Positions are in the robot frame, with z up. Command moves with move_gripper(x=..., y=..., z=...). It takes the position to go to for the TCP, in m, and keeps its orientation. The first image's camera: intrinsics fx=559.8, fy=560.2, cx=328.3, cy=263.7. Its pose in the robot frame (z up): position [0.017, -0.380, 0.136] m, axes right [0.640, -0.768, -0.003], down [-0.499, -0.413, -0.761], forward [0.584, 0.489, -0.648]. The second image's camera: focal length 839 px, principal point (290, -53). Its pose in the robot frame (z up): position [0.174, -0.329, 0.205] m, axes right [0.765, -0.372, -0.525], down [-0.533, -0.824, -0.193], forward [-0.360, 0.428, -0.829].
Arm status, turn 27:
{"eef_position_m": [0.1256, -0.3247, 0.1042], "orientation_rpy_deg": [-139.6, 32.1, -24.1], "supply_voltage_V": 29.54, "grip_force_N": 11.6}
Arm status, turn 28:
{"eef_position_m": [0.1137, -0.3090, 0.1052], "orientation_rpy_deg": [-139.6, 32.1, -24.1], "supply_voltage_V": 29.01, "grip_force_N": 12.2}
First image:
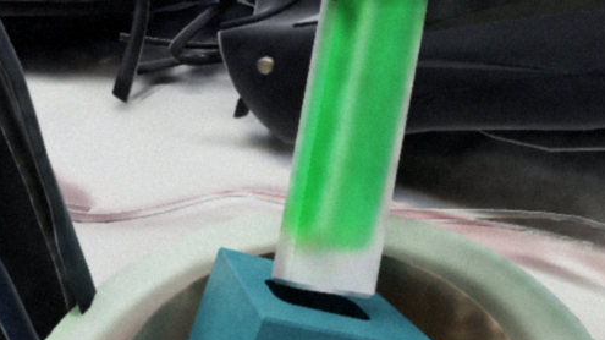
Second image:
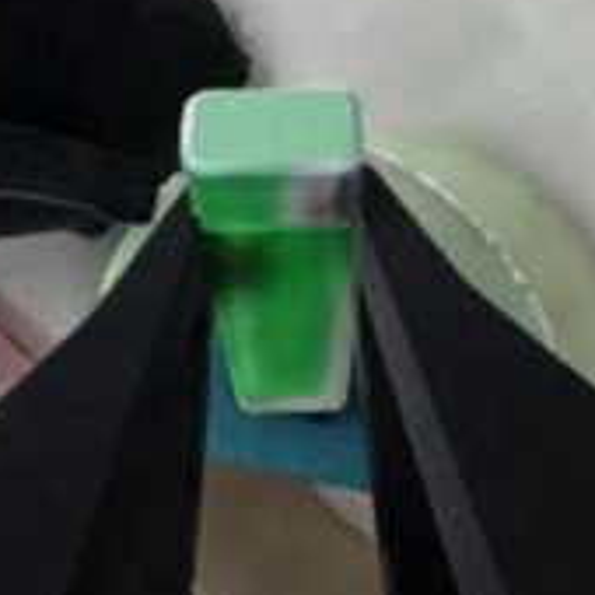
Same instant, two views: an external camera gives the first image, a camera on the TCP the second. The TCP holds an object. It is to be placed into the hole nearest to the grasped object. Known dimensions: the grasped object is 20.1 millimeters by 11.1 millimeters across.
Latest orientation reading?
[-139.6, 32.1, -24.1]
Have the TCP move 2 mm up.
move_gripper(x=0.1137, y=-0.3090, z=0.1072)
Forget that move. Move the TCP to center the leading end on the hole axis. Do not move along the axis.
move_gripper(x=0.1132, y=-0.3091, z=0.1055)
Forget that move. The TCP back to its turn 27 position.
move_gripper(x=0.1256, y=-0.3247, z=0.1042)
